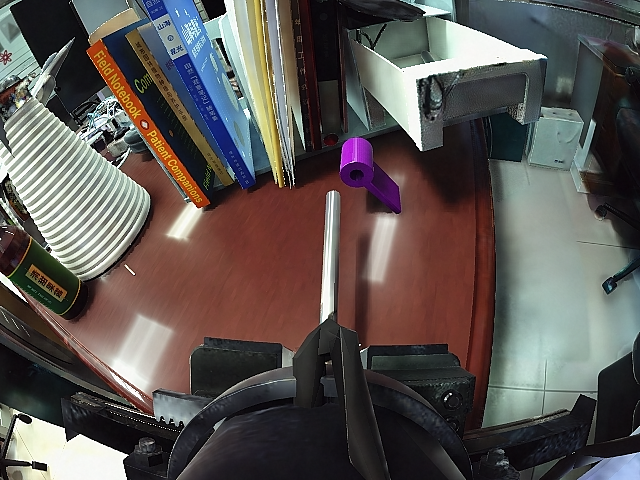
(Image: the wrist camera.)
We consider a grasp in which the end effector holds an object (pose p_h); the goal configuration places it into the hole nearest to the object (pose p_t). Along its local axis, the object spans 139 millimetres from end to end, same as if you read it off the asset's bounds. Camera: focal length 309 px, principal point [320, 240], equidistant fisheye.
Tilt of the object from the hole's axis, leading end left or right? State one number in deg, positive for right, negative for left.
-3

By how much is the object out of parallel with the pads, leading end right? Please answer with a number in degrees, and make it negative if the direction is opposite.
0

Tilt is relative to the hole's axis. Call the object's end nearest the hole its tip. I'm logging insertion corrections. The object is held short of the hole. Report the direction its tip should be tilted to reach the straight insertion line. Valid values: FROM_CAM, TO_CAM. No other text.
FROM_CAM

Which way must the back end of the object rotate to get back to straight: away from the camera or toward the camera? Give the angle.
Toward the camera, 6°

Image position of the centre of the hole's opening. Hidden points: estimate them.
[356, 175]

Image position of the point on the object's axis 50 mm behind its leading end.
[331, 254]

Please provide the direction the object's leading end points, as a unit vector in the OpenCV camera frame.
[0.05, -0.85, 0.53]

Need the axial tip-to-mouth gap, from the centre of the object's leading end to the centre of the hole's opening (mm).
22.6 mm

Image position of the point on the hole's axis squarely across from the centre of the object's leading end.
[356, 195]

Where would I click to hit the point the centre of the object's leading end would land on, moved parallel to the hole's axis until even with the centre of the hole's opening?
[335, 173]
